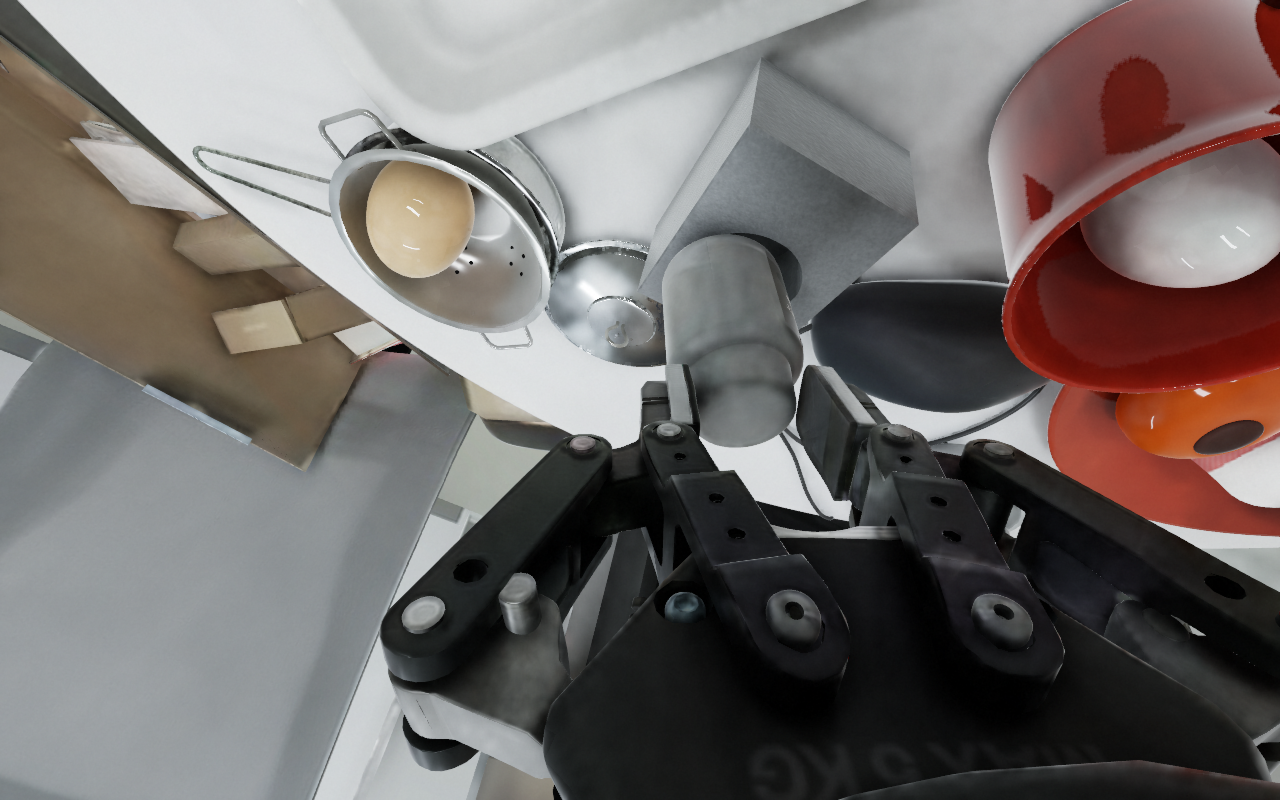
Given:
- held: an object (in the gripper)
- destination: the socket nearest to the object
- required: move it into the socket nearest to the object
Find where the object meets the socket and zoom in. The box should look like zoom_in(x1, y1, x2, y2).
zoom_in(540, 80, 950, 490)
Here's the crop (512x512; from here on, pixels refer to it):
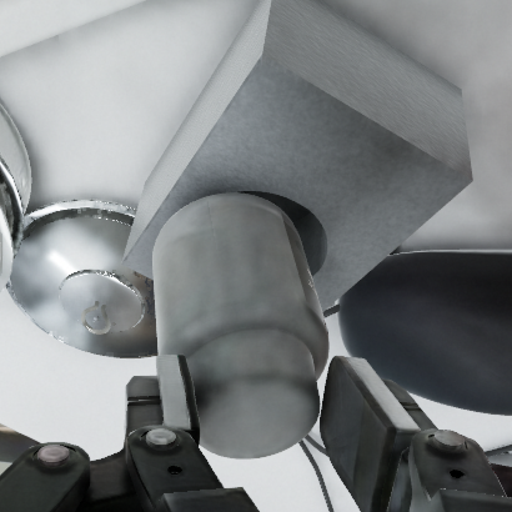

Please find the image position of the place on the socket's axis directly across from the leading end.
(249, 261)

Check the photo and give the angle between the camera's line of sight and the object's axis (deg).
32°

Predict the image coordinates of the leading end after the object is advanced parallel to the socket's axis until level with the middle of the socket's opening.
(226, 239)

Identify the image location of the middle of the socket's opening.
(251, 248)

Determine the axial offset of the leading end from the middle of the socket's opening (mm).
5.8 mm

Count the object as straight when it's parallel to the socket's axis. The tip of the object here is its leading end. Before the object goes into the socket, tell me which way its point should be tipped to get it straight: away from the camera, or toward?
Toward

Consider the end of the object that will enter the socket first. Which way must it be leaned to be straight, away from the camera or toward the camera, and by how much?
Toward the camera, 11°

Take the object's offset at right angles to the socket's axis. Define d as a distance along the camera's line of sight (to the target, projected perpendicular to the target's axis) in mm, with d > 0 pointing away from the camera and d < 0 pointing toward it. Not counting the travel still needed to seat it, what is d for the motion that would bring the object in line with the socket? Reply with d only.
2.0

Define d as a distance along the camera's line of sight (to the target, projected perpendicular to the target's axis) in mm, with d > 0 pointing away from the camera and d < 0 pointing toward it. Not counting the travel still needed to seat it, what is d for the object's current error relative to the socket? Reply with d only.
-2.0

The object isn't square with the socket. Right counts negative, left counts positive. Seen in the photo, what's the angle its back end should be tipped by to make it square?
11°

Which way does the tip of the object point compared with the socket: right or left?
Left

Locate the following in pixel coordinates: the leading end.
(224, 252)

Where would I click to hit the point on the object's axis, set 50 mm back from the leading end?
(244, 358)

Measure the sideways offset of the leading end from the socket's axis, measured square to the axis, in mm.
8.2 mm
